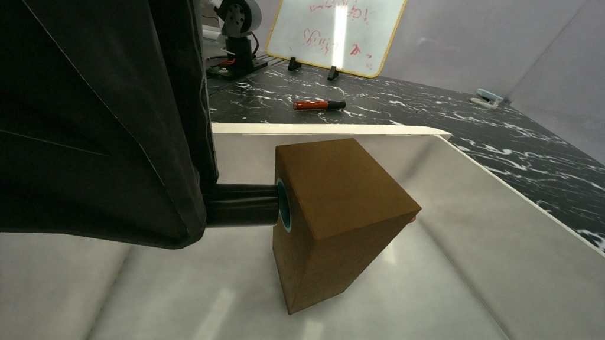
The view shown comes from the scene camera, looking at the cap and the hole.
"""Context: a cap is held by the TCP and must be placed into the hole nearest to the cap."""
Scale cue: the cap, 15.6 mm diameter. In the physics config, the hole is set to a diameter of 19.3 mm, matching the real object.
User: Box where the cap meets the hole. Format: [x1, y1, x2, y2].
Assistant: [170, 110, 310, 250]
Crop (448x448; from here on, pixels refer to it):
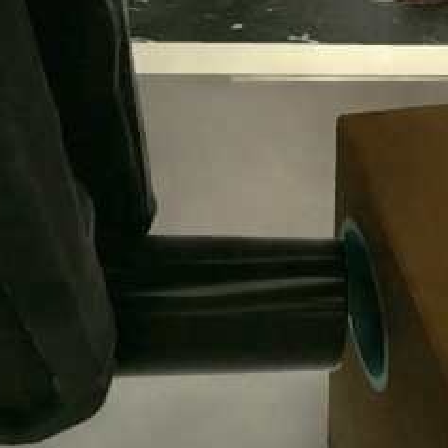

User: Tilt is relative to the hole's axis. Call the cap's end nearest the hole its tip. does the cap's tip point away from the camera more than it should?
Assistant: no

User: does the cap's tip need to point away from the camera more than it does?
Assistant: yes

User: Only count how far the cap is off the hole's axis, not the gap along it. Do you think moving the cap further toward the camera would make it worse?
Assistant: Yes

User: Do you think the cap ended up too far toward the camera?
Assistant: Yes

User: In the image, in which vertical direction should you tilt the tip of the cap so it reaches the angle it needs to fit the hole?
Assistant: Up
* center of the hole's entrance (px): (361, 302)
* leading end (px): (340, 302)
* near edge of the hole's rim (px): (378, 299)
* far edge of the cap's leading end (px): (332, 305)
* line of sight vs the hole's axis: 78°
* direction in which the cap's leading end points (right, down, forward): [0.96, 0.04, 0.27]
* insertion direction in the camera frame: [0.93, -0.15, 0.33]
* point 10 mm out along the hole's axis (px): (281, 319)
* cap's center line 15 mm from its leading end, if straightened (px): (208, 330)
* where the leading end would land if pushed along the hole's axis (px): (365, 297)
